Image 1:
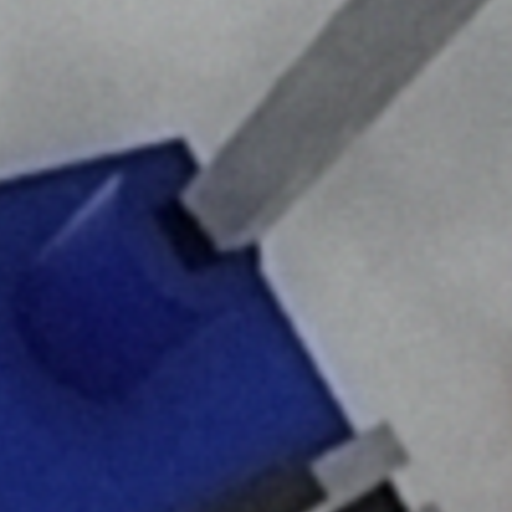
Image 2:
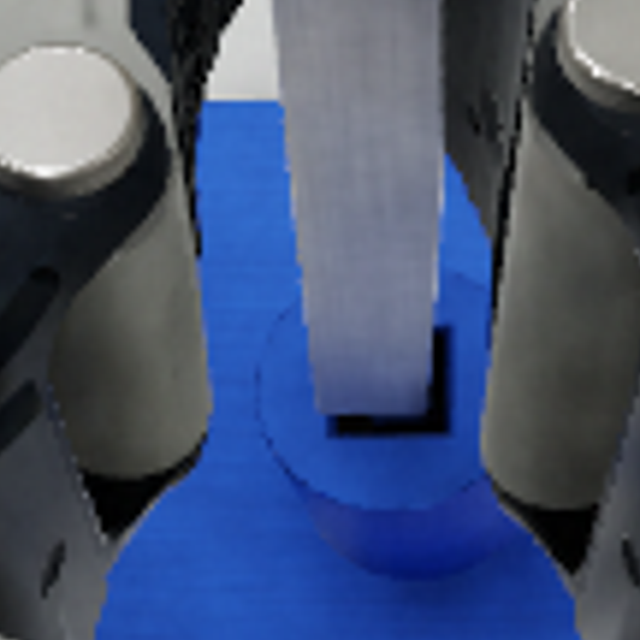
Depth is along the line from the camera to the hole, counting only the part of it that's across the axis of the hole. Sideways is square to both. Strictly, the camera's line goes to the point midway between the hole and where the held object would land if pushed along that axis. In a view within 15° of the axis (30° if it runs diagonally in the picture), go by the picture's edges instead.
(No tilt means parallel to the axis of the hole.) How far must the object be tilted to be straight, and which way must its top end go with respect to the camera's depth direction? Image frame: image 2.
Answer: 4 degrees, top end away from the camera

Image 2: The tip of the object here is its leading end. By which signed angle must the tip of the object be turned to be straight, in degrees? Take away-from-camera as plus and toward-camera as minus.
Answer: -4°

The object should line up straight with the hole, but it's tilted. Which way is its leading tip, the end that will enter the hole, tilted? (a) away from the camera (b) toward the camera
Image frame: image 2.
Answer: a

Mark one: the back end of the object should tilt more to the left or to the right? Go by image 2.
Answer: left

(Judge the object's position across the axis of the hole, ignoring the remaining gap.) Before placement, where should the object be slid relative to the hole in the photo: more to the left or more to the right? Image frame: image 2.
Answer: It should be slid more to the right.

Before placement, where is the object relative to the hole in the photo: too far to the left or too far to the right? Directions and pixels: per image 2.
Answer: It's too far to the left.
